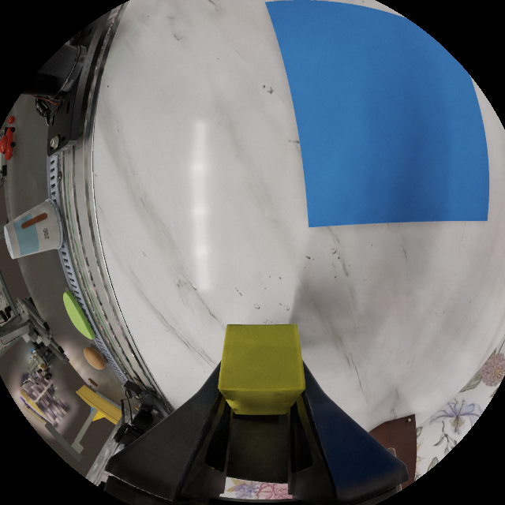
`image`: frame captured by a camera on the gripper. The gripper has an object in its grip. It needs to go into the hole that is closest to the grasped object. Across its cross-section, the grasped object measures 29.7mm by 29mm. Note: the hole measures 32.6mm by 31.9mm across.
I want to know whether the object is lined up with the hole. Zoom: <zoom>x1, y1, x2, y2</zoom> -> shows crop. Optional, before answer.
<zoom>170, 290, 350, 470</zoom>
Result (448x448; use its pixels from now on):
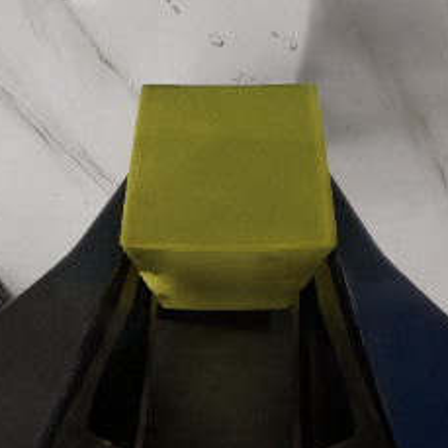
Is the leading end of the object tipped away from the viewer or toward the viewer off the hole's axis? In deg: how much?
Away, 12°
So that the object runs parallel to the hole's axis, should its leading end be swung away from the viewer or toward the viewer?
Toward
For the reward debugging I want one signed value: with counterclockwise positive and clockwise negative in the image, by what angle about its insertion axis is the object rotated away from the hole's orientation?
7°
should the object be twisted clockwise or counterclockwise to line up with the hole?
clockwise
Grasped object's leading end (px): (226, 256)
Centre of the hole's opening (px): (214, 273)
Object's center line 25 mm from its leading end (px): (227, 227)
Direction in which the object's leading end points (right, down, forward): [0.03, 0.84, 0.55]
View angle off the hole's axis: 25°
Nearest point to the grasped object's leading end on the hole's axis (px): (214, 257)
